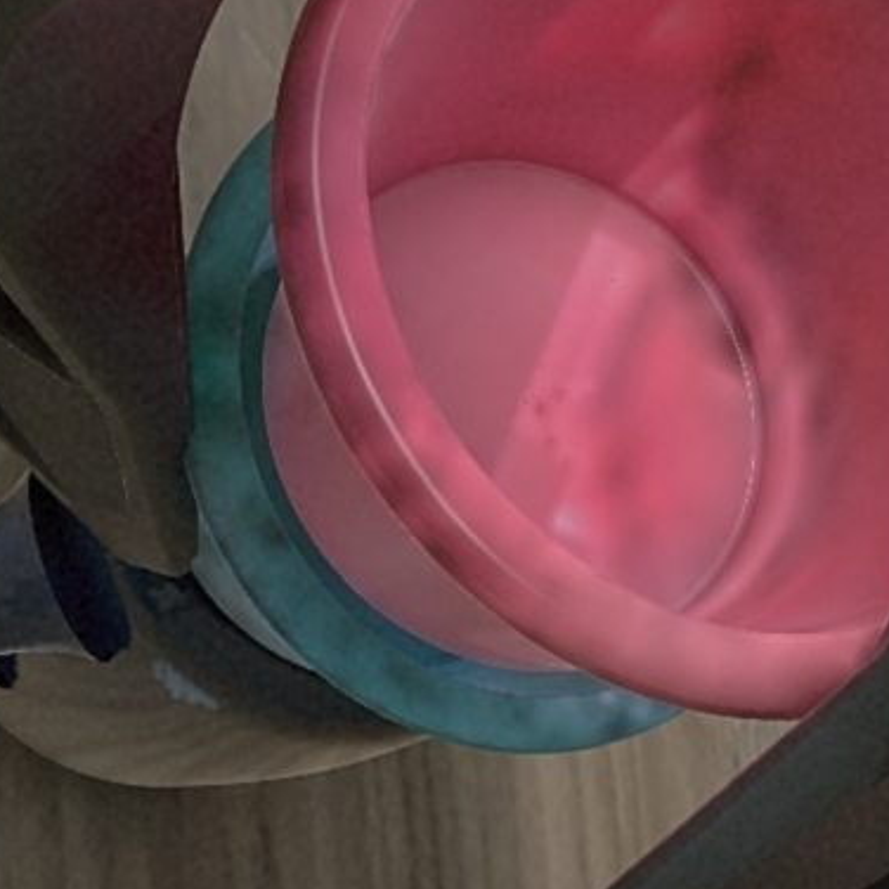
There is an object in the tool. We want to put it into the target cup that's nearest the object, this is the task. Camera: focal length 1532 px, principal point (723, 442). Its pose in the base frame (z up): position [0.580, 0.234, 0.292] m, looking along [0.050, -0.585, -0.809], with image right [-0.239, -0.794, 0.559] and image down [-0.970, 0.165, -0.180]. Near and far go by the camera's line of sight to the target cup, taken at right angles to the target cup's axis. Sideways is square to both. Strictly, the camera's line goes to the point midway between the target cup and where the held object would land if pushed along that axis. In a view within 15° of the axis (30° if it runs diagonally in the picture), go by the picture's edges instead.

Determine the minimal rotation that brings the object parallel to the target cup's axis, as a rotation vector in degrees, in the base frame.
[4, -5, 0]
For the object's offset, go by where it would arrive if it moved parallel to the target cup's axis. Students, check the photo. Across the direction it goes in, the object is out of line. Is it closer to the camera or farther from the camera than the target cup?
Closer
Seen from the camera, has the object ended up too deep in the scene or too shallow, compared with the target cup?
Too shallow
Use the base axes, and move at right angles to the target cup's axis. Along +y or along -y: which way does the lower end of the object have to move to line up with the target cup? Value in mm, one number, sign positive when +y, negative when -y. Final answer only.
-6.4
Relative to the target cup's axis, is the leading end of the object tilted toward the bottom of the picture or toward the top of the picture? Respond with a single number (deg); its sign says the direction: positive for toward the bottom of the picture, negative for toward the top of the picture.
6
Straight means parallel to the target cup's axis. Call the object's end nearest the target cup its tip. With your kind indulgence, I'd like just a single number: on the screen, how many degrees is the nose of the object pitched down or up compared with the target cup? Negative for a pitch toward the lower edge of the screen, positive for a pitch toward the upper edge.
-6°
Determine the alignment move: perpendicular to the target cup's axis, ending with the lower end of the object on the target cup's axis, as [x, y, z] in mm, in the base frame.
[2.6, -6.4, 0.0]
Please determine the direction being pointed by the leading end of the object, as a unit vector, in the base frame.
[-0.09, -0.06, -0.99]
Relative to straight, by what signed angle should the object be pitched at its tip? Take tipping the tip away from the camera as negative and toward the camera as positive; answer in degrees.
+2°
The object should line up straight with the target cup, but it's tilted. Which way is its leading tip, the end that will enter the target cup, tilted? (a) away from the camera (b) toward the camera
a
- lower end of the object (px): (531, 404)
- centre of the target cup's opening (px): (550, 384)
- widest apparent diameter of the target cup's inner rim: 624 px
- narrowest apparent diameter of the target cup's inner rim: 536 px
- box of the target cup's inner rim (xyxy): [240, 88, 798, 692]
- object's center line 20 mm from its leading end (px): (617, 341)
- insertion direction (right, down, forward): [-0.56, 0.18, 0.81]
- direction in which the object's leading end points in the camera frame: [-0.48, 0.26, 0.84]
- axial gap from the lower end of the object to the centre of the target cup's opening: 6.5 mm
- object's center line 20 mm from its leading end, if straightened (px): (635, 359)
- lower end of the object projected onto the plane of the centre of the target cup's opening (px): (502, 417)
